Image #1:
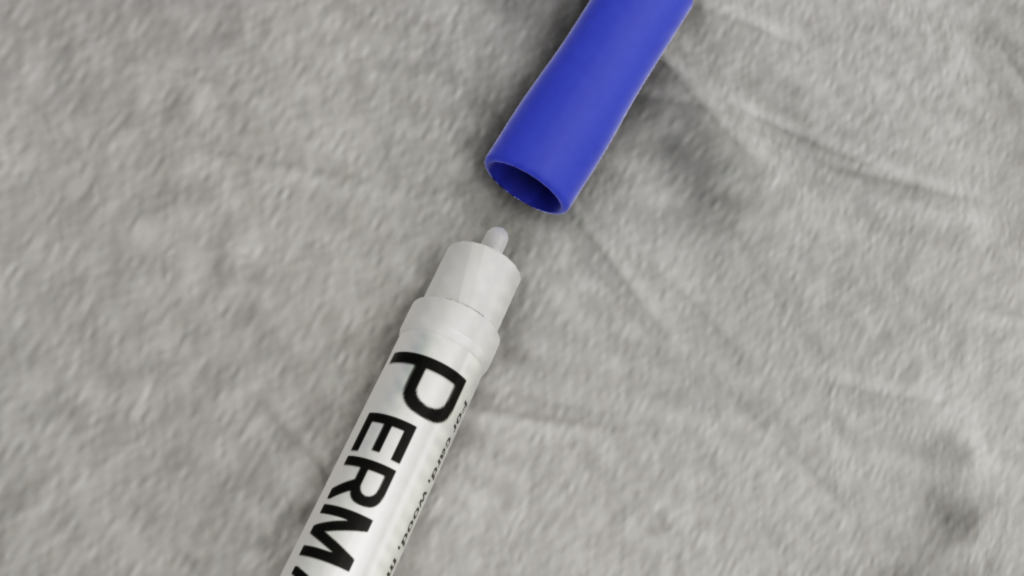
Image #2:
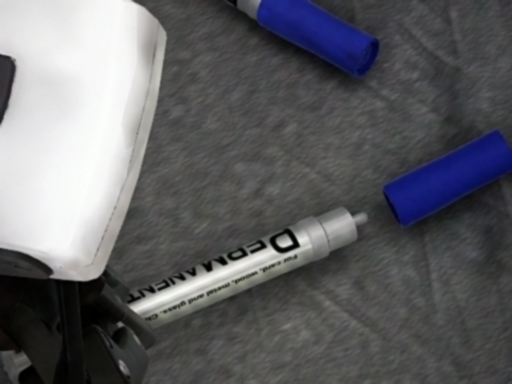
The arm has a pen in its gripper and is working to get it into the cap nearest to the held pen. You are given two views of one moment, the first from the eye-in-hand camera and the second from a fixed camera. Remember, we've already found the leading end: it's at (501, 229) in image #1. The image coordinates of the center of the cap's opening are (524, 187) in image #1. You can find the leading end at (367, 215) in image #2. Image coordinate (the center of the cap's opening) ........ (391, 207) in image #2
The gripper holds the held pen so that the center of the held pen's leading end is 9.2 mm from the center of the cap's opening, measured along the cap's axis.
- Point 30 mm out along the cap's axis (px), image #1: (430, 335)
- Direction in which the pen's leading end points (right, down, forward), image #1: [0.36, -0.80, 0.48]
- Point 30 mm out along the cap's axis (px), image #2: (315, 246)
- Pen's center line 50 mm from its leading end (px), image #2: (240, 269)
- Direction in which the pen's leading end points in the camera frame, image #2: [0.88, -0.36, 0.30]
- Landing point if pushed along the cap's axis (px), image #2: (390, 203)
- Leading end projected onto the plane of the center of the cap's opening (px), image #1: (529, 184)

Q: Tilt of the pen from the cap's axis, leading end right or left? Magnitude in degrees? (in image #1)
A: Left, 6 degrees

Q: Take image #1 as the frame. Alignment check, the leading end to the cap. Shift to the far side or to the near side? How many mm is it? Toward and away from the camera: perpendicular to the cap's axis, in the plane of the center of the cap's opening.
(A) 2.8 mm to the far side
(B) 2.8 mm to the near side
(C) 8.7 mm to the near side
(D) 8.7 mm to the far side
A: A

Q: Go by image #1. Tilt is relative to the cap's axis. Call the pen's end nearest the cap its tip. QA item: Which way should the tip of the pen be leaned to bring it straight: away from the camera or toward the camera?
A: The tip should be leaned 15° toward the camera.

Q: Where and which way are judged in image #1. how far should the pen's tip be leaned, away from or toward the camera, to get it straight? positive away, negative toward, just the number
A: -15°

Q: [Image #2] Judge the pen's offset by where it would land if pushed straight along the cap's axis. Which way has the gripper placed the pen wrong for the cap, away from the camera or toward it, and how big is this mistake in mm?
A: Toward the camera, 2.5 mm.
